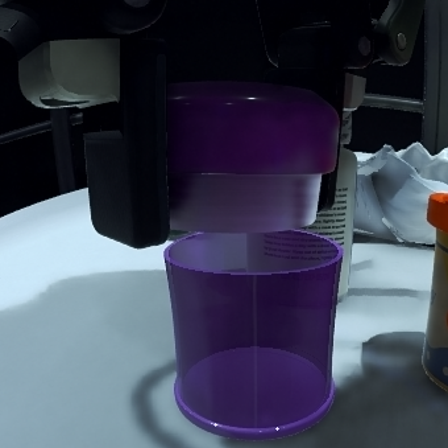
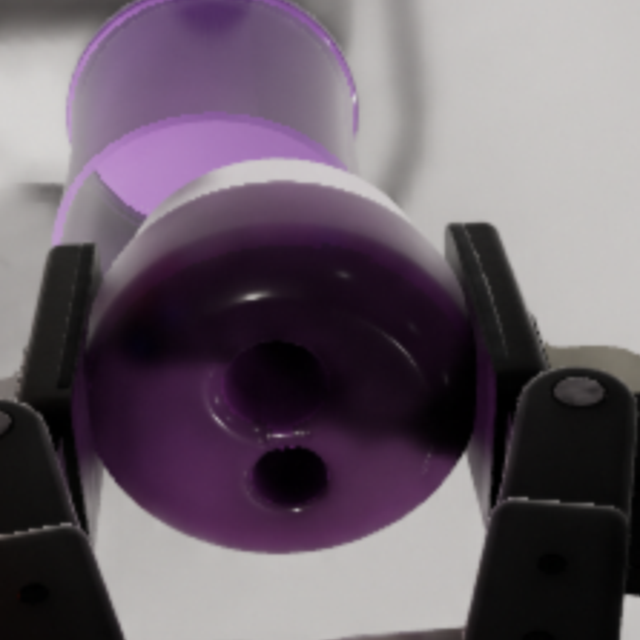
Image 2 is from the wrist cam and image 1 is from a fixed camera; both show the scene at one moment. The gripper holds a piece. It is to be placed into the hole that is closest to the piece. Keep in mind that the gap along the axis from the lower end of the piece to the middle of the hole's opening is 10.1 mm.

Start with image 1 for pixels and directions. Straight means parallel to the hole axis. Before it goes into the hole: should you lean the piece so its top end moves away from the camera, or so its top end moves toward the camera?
away
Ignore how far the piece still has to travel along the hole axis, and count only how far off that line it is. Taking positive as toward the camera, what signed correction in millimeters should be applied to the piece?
-4.8 mm
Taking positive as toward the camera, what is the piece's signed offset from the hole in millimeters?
+4.8 mm
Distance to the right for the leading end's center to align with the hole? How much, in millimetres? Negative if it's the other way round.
6.0
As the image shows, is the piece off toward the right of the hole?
No
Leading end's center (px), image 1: x=226, y=210
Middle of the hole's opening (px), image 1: x=253, y=246
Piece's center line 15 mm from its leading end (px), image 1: x=228, y=145
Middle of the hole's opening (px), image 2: x=215, y=256
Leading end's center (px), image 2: x=276, y=298
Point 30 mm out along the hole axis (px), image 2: x=218, y=396
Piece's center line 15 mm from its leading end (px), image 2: x=280, y=363
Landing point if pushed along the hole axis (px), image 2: x=272, y=256
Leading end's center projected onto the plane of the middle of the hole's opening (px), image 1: x=228, y=251
